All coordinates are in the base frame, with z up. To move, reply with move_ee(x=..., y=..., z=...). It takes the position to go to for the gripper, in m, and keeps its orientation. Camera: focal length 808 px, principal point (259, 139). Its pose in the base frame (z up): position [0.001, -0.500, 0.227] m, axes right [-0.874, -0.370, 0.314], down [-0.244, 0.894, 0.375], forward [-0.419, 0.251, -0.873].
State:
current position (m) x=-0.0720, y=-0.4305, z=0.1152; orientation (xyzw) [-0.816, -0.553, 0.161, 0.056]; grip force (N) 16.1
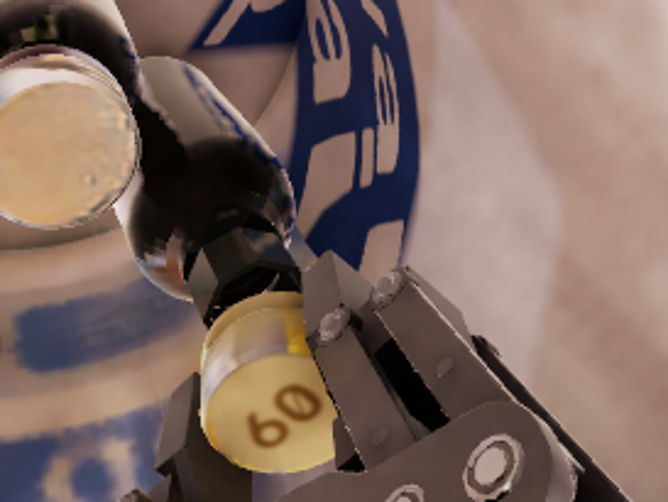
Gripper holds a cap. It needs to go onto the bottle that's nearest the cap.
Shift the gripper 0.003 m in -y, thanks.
move_ee(x=-0.0720, y=-0.4335, z=0.1152)
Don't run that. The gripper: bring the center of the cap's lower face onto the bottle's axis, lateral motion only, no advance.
move_ee(x=-0.0726, y=-0.4308, z=0.1152)
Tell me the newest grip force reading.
16.1 N
